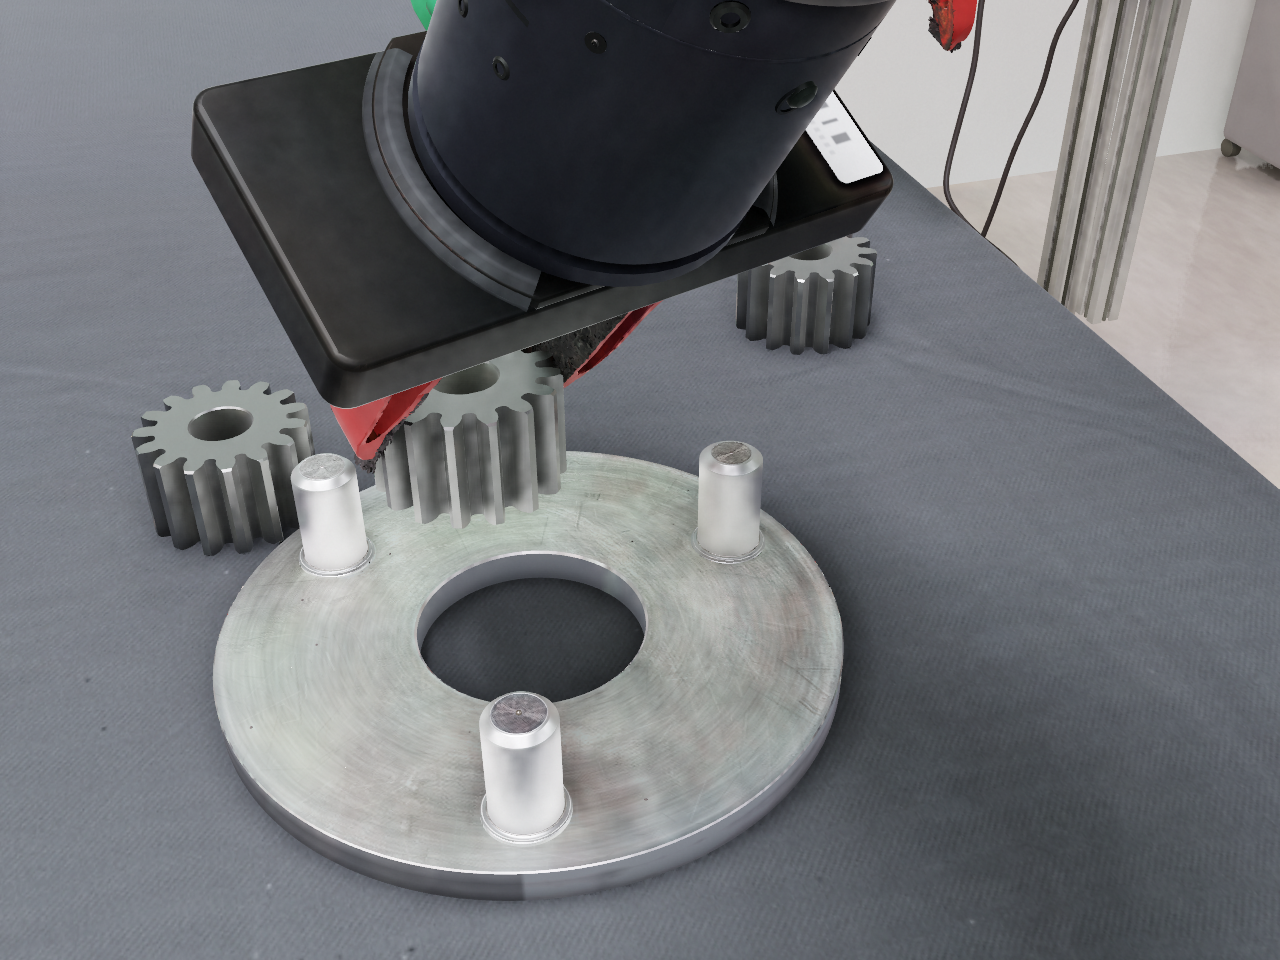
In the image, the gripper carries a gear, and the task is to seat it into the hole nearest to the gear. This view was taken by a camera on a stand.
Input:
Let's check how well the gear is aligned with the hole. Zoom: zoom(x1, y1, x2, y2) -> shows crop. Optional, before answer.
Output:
zoom(190, 150, 750, 710)
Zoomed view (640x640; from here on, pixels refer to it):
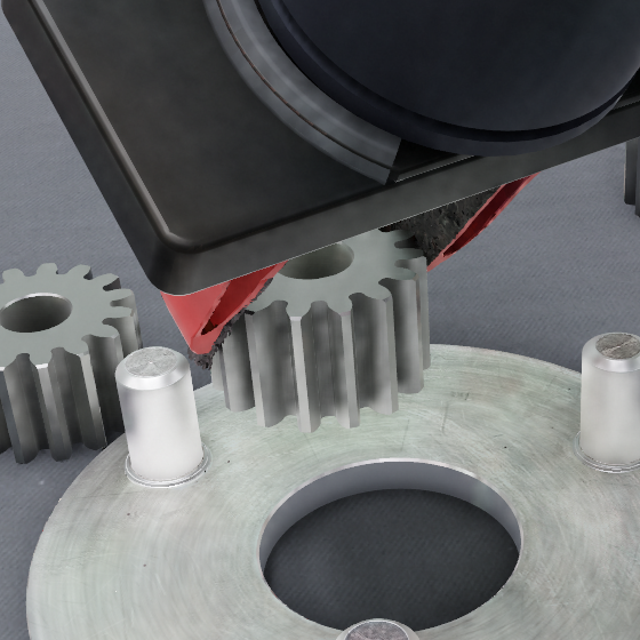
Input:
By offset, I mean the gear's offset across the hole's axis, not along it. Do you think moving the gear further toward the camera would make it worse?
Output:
No
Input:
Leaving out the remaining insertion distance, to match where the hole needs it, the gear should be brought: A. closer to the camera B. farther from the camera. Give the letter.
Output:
A
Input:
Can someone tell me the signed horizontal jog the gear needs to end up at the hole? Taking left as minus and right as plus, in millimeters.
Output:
+11 mm
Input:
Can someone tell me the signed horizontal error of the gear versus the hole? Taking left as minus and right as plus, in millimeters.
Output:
-11 mm
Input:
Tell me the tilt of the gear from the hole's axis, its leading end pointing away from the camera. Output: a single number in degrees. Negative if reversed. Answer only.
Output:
-1
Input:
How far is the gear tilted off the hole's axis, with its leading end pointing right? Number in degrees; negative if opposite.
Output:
0
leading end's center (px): (322, 369)
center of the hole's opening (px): (390, 540)
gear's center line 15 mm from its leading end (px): (316, 304)
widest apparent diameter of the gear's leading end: 218 px
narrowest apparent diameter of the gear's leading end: 120 px
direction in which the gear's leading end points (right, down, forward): [0.00, 0.83, 0.56]
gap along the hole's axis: 26 mm
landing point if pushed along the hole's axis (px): (331, 473)
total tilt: 1 degree
